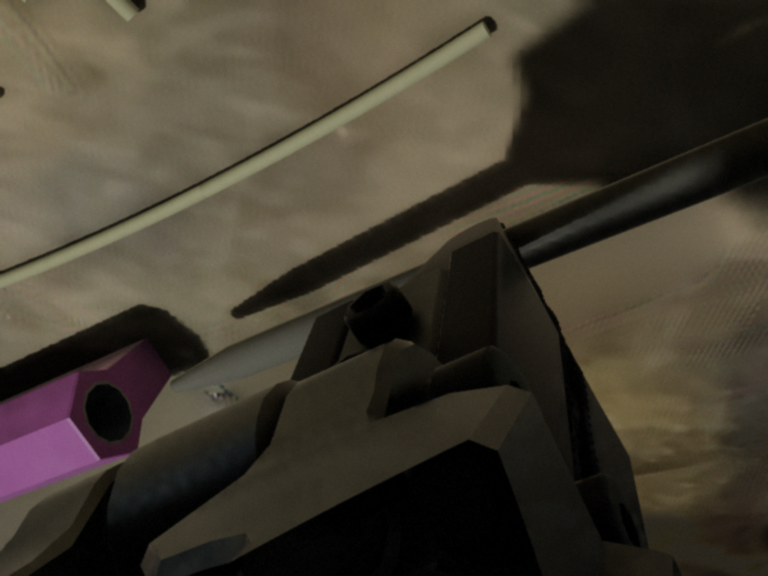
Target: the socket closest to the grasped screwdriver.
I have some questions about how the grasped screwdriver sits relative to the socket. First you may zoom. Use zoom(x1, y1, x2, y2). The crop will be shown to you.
zoom(40, 240, 370, 570)
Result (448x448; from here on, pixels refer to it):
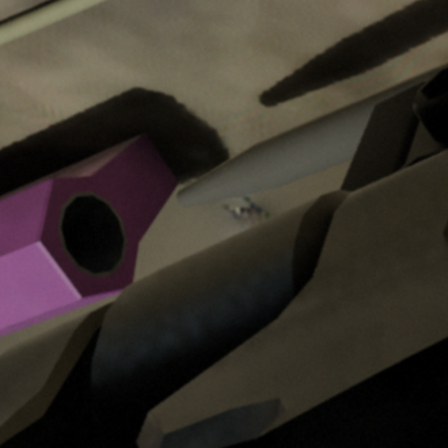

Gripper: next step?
Swing the grasped screwdriver's rear end 8° further from the camera, pivoting on its leading end. Move the grasped screwdriver 3.0 mm nearer to the camera. Then guide it straight in.

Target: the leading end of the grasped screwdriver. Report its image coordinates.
(184, 198)

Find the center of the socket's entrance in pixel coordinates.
(93, 233)

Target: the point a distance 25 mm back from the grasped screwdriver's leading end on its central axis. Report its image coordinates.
(331, 139)

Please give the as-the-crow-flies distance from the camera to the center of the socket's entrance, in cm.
14.3 cm

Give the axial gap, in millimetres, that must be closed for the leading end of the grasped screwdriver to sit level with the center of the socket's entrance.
12.7 mm

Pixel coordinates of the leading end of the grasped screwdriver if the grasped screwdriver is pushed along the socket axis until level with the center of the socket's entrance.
(109, 228)
